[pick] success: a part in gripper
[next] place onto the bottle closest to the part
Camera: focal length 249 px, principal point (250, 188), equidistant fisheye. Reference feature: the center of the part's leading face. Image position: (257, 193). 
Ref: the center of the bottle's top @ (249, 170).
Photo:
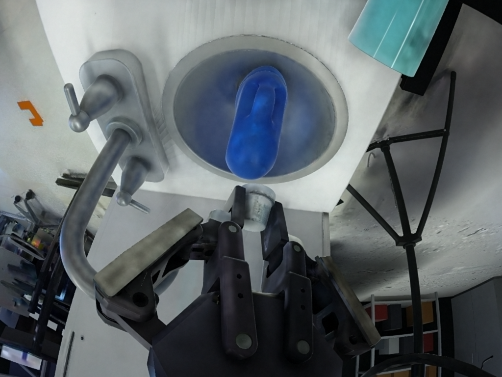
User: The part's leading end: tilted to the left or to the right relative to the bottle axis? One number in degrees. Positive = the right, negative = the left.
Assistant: 4
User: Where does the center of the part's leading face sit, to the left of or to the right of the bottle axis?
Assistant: right
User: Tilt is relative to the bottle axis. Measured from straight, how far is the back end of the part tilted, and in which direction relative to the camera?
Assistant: 4°, away from the camera
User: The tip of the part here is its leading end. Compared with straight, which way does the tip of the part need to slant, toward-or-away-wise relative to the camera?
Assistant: Away from the camera
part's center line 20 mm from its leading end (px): (252, 219)
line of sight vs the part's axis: 59°
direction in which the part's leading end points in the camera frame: [0.19, -0.83, 0.53]
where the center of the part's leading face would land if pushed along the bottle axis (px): (260, 171)
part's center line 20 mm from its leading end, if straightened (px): (254, 219)
